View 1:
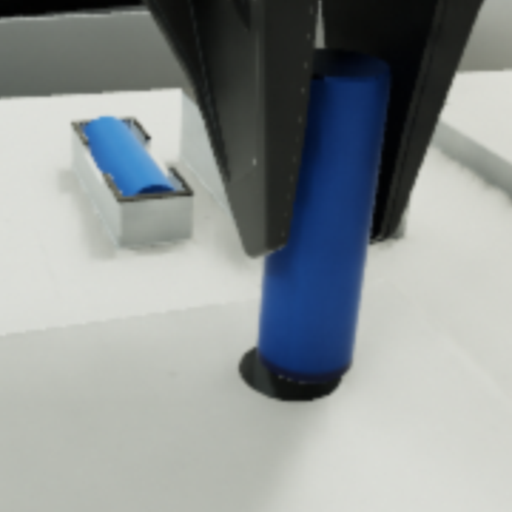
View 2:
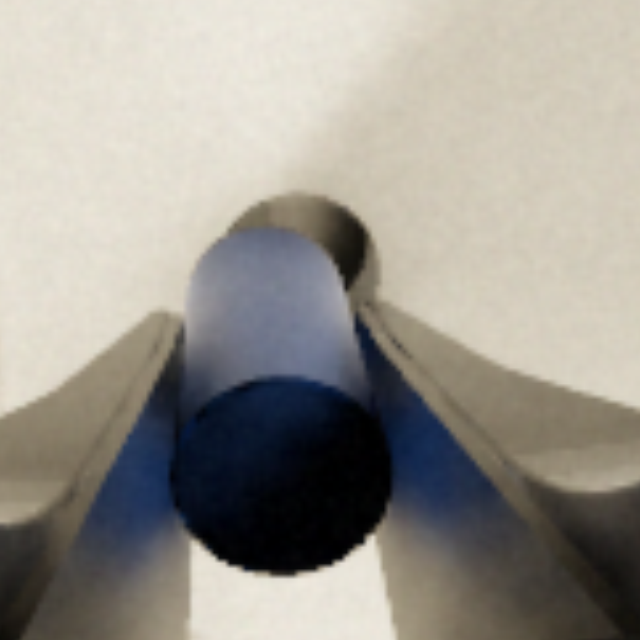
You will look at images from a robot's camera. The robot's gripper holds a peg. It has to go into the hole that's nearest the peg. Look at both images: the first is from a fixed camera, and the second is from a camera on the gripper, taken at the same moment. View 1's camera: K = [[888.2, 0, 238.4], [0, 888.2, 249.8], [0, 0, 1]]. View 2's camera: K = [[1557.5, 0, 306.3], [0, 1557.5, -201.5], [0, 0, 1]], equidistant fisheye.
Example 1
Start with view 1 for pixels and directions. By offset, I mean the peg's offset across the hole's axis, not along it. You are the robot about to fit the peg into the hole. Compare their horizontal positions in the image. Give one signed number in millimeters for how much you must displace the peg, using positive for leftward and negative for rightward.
+2.0 mm
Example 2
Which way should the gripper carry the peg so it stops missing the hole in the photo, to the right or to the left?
It should carry it to the left.
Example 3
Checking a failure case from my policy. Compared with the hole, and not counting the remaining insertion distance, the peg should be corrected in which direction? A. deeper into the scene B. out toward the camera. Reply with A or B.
B
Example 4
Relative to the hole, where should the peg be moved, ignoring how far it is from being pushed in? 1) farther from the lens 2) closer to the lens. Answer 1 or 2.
2
